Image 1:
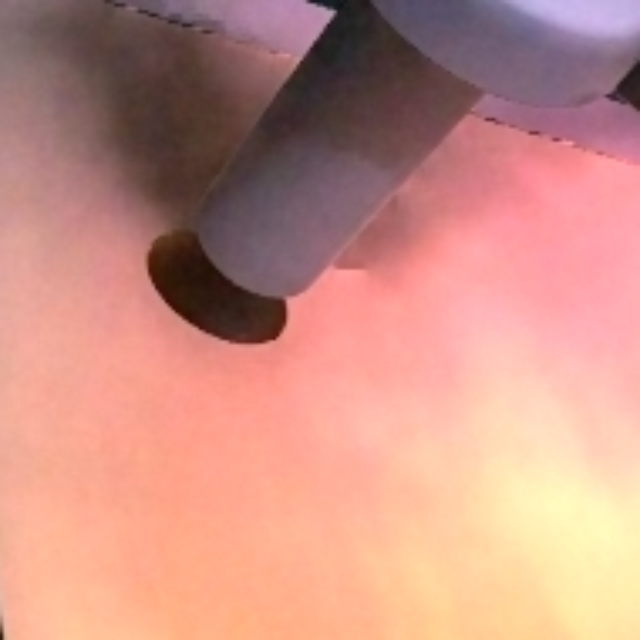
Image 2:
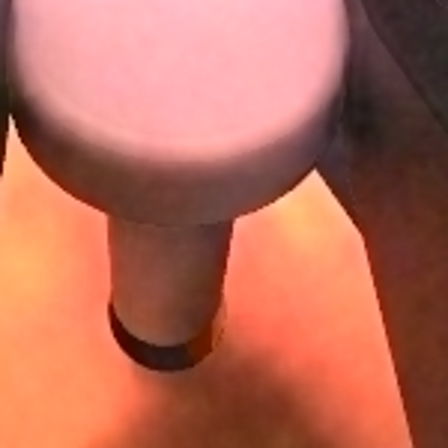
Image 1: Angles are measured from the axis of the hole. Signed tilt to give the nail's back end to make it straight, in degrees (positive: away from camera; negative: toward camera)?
+9°

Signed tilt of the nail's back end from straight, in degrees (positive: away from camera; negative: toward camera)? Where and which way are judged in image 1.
-9°

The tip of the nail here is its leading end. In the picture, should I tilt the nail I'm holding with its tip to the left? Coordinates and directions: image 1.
No

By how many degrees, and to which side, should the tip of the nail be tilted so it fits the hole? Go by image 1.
4° to the right

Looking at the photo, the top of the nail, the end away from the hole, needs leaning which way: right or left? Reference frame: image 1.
left

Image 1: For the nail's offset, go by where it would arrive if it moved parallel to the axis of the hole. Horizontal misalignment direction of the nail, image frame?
right

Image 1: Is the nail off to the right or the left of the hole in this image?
The right

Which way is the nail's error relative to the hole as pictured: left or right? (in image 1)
Right
